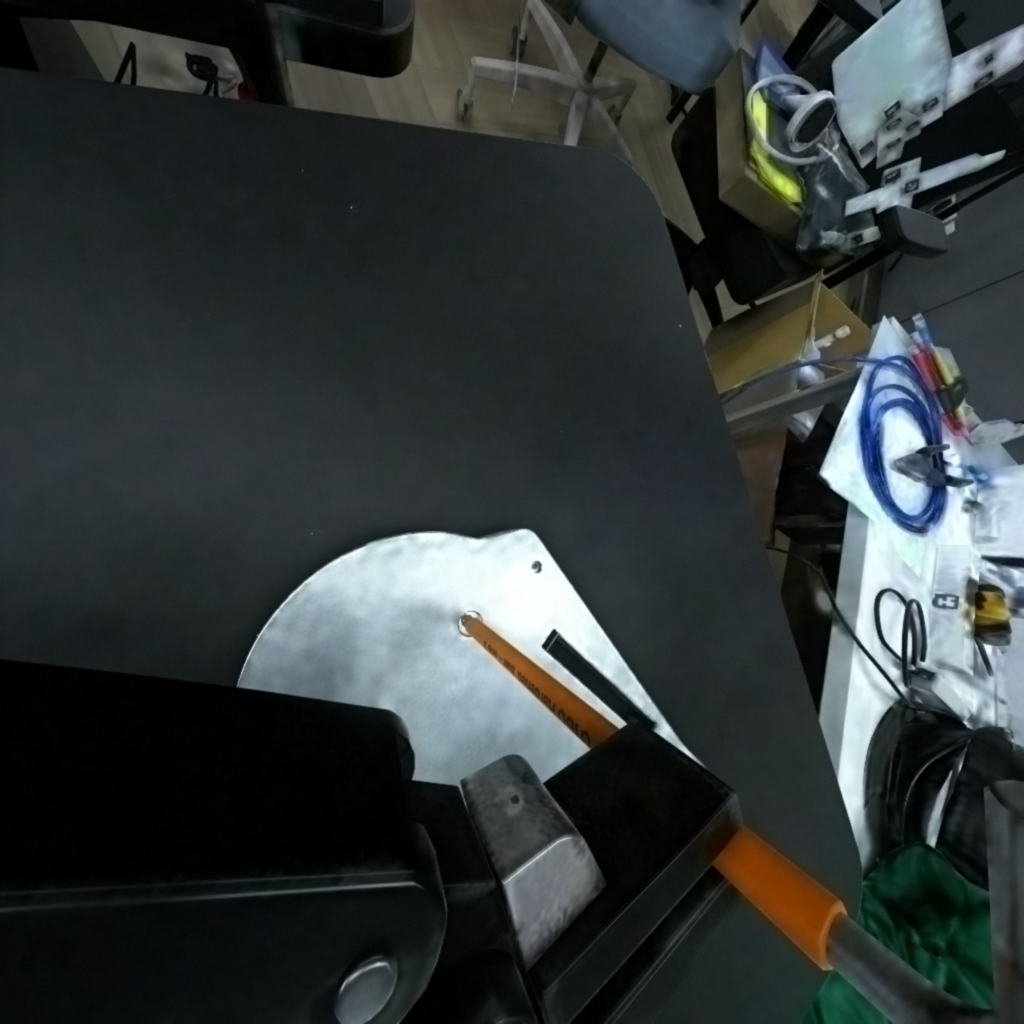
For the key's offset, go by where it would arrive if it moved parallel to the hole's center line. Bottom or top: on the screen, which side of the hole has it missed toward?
top
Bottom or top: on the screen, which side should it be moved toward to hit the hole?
bottom
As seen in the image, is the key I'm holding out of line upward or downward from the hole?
upward
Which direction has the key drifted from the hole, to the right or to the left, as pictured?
It has drifted to the left.
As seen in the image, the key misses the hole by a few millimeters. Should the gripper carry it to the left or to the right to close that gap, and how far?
To the right, 3.2 mm
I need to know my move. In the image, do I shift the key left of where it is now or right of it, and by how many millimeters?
Right of it, 3.2 mm
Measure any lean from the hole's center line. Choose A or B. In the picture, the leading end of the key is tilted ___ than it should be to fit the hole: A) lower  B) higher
B
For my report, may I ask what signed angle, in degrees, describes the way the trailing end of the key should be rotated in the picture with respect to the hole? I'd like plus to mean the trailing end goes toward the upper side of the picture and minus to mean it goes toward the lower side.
+5°
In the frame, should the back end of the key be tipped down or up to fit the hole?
up
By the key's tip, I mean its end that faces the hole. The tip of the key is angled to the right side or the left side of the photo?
It is angled to the left side.
